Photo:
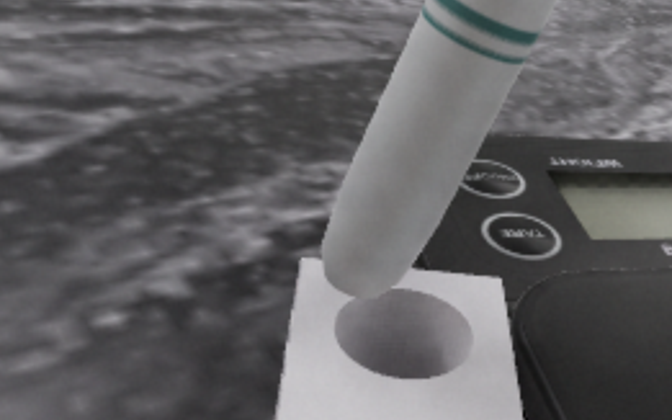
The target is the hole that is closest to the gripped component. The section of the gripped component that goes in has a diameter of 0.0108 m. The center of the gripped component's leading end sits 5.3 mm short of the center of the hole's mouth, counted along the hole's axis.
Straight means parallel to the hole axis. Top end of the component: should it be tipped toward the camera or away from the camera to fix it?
toward

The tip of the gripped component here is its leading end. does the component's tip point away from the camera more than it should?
no

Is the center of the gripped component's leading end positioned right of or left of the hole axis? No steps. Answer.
Left

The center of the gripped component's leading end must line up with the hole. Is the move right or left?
Right

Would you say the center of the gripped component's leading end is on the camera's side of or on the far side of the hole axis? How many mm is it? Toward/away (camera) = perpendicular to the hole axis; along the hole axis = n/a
0.6 mm to the camera's side

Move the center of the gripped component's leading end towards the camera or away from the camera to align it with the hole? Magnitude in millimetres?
0.6 mm away

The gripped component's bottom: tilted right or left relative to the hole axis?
Left
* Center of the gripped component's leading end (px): (351, 284)
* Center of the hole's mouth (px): (405, 331)
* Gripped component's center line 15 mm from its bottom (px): (411, 163)
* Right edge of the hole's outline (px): (473, 341)
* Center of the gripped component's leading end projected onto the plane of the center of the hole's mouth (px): (343, 325)
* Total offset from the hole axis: 6.5 mm
